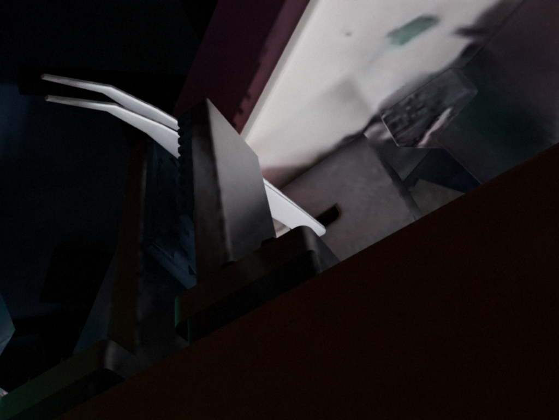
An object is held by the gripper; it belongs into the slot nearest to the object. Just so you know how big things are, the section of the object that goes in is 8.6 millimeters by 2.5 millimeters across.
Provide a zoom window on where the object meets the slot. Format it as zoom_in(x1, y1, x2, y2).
zoom_in(260, 200, 380, 320)
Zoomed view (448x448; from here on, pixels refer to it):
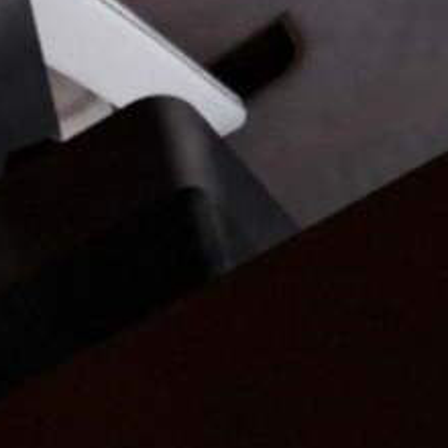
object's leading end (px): x=217, y=128
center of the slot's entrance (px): x=247, y=69
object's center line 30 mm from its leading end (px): x=94, y=48
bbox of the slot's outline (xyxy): [192, 23, 294, 112]
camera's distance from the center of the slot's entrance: 26.4 cm
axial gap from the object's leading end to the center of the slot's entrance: 12.8 mm
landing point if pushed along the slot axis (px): x=265, y=160
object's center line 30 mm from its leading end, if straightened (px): x=89, y=42
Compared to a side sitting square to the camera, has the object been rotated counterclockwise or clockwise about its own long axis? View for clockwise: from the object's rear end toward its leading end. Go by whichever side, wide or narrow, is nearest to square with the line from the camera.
clockwise
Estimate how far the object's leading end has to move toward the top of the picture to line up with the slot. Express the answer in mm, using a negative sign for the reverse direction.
10.7
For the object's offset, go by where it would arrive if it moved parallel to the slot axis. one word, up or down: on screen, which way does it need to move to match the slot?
up
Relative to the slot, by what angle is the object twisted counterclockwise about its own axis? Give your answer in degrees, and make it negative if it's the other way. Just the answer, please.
-6
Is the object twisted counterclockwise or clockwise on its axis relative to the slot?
clockwise
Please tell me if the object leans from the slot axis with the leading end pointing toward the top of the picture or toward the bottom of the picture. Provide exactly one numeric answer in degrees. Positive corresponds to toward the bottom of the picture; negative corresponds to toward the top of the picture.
-1
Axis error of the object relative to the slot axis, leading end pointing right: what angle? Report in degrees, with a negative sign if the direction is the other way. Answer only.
-1
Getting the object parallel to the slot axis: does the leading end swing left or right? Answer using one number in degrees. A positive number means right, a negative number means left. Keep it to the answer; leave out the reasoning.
1
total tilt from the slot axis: 2°
